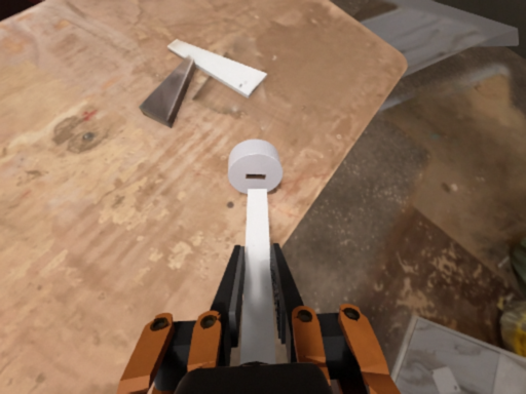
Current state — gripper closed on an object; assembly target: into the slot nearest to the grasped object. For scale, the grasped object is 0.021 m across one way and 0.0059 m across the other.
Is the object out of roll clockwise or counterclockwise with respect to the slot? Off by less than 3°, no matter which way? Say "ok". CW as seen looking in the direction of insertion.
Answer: Counterclockwise
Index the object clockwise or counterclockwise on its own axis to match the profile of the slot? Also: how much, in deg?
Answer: Clockwise, 8°
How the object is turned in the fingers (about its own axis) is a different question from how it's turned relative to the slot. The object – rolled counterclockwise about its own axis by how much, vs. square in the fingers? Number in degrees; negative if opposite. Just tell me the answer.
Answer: 0
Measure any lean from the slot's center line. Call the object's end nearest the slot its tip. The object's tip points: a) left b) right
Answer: b
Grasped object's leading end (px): (257, 190)
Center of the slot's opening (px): (255, 176)
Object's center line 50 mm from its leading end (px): (257, 229)
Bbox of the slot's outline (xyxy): [246, 174, 265, 178]
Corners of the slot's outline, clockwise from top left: (246, 174), (265, 174), (264, 178), (246, 178)
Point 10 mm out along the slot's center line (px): (256, 182)
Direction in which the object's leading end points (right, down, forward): [-0.02, -0.75, 0.66]
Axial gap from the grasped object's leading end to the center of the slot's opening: 24 mm
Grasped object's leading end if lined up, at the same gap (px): (257, 191)
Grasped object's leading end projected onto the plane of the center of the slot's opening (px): (255, 176)
